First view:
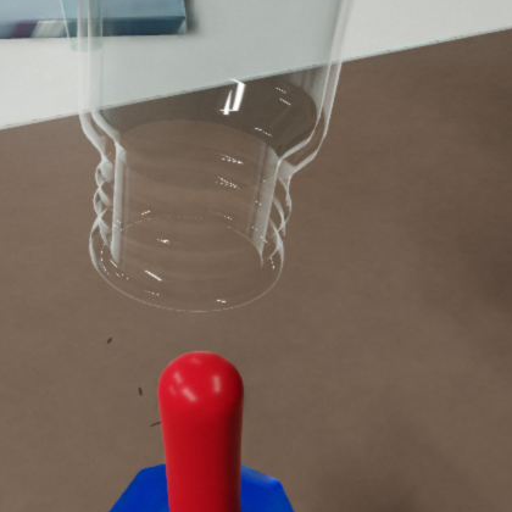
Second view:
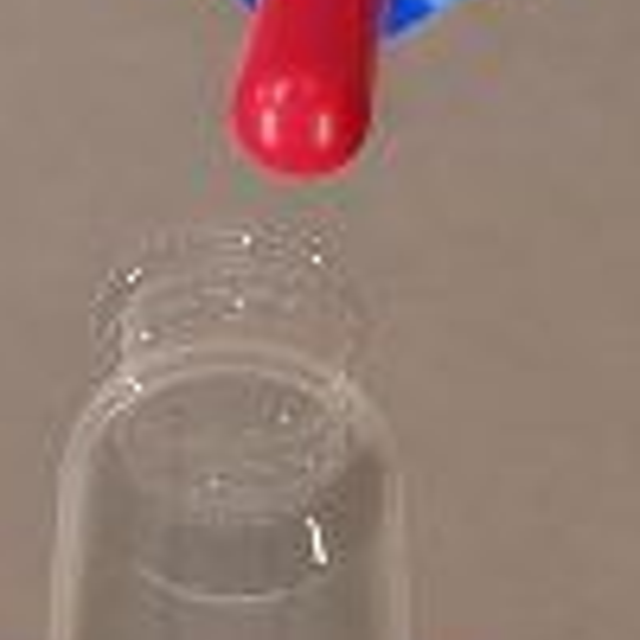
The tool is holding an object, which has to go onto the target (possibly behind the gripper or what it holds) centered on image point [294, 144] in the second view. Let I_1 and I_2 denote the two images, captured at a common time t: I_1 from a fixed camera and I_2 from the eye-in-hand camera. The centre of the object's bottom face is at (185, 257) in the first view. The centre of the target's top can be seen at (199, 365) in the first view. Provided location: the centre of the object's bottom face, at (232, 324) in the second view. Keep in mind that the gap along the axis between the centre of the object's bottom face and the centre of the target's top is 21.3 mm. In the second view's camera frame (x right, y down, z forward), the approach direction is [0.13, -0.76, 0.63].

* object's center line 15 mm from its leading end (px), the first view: (198, 143)
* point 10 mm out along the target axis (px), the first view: (198, 310)
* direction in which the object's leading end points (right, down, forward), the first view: [-0.09, 0.82, 0.57]
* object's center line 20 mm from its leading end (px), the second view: (230, 495)
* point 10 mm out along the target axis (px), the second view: (279, 214)
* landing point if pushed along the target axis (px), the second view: (266, 168)
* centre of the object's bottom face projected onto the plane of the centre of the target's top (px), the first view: (191, 383)

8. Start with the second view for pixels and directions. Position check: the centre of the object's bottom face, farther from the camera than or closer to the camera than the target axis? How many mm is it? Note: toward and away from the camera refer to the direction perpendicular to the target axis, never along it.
3.3 mm farther

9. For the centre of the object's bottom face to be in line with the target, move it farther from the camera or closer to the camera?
closer

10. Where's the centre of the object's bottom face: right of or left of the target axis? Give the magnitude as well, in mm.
2.0 mm left

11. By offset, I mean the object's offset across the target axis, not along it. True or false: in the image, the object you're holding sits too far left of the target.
True

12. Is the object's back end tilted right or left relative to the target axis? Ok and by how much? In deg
8° right
